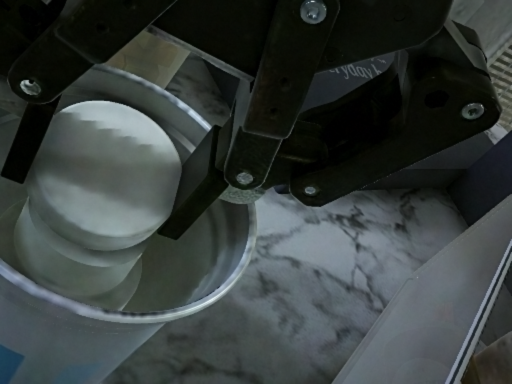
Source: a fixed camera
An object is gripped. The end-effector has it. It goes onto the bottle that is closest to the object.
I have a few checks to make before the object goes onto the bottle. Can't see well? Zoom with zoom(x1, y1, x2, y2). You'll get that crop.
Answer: zoom(0, 90, 240, 330)
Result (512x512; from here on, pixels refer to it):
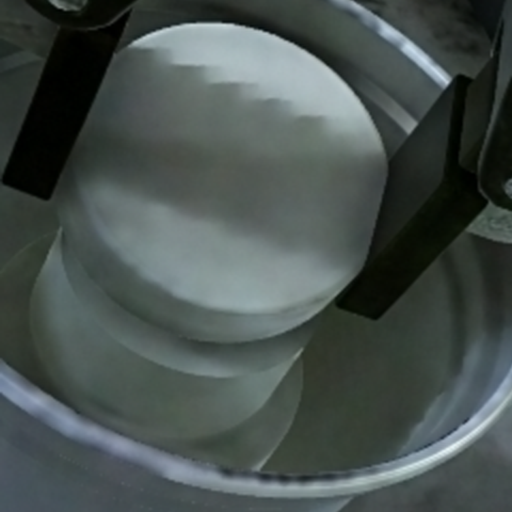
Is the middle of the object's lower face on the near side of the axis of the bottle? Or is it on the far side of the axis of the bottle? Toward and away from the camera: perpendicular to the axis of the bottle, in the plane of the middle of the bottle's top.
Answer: Far side
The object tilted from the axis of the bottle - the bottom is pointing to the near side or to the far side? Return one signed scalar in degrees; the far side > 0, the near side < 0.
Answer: 17
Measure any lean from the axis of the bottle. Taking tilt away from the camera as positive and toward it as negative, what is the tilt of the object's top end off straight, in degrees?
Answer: -17°
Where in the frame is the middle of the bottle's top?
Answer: (200, 262)
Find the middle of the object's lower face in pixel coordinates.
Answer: (217, 196)
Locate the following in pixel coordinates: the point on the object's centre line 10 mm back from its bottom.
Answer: (235, 169)
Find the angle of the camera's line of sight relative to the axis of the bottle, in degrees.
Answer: 42
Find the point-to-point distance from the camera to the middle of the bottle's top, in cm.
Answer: 19.5 cm
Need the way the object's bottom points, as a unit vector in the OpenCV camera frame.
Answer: [-0.48, 0.38, 0.79]
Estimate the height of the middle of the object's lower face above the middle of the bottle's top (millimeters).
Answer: 6.9
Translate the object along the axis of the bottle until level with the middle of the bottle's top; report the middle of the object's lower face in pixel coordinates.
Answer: (201, 224)
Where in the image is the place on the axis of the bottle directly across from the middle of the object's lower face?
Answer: (216, 235)
